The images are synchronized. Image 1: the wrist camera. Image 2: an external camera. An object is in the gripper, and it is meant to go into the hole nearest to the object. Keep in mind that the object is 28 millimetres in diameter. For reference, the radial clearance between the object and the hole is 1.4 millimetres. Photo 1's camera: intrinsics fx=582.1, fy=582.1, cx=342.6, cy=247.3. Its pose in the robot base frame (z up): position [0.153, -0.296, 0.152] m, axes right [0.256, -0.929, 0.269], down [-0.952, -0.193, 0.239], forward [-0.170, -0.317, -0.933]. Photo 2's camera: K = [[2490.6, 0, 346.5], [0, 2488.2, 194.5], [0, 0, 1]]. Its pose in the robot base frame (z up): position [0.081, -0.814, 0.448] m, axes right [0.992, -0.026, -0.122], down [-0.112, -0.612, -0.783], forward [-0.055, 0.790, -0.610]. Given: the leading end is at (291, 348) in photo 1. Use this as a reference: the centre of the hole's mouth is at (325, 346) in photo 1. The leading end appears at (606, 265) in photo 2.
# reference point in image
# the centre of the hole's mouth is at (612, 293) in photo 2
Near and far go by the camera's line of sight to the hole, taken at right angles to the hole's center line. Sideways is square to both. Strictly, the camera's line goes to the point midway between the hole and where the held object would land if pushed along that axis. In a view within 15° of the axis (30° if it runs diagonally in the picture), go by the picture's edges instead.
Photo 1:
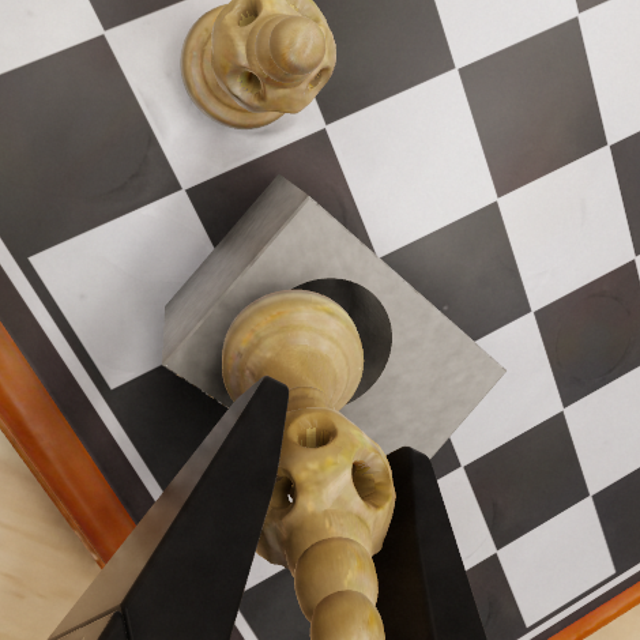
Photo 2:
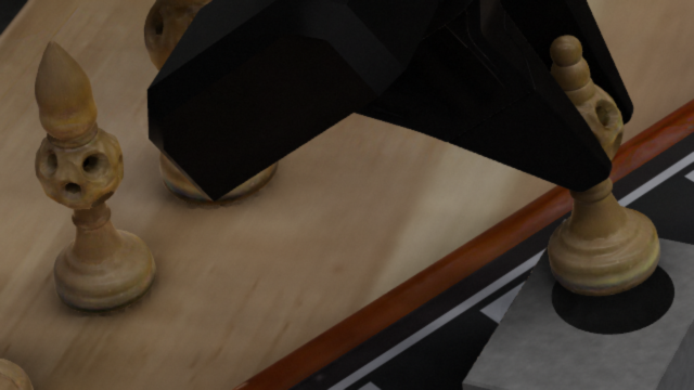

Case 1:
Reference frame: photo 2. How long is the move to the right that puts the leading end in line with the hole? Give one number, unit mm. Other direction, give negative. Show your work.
Leading end at (606, 265), hole at (612, 293)
Gap along the axis ≈ 2.6 mm
Pushed straight in, it lands at (607, 273)
Its miss has a component of 3.7 px to the left
Scale that way ≈ 3.98 px/mm
Offset = 3.7 / 3.98 = 0.9 mm
Answer: 0.9

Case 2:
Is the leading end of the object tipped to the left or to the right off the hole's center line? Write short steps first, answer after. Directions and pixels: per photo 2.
Leading end at (606, 265)
50 mm back along its center line: (573, 99)
If it were straight, that would be at (594, 106)
The difference has a component of 20.4 px to the left
At about 4.15 px/mm, that's 20.4 / 4.15 = 4.9 mm
Its tail end leans asin(4.9 / 50) = 6° that way, so its leading end points to the right
Answer: Right

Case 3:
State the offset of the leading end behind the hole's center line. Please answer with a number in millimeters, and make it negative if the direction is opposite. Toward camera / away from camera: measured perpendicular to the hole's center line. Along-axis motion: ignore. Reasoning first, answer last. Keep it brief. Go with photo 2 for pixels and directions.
Photo 2: leading end at (606, 265), hole at (612, 293)
Photo 1: leading end at (291, 348), hole at (325, 346)
Let g be the gap along the axis, d the offset away from photo 2's camera, and s the offset to the right in photo 2
s ≈ -0.9 mm
In photo 2 it looks 7.2 mm out along the axis: 0.76 g + 0.65 d = 7.2
In photo 1 it looks -3.4 mm out along the axis: 0.46 g - 0.65 d - 0.61 s = -3.4
Solving: g = 2.7 mm, d = 8.0 mm
Answer: 8.0

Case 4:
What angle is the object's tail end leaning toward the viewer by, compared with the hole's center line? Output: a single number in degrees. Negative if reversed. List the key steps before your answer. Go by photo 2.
If it were straight, the object would be seen about 50° from end-on
It's seen about 55° from end-on
Its tail end leans 55 - 50 = 5° away from the viewer, so its leading end points toward the viewer
Answer: -5
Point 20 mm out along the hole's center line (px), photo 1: (351, 389)
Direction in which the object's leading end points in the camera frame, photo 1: [-0.15, -0.31, 0.94]
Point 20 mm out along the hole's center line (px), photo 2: (608, 232)
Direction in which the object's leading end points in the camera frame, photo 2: [0.22, 0.82, 0.52]
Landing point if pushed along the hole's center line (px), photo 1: (289, 343)
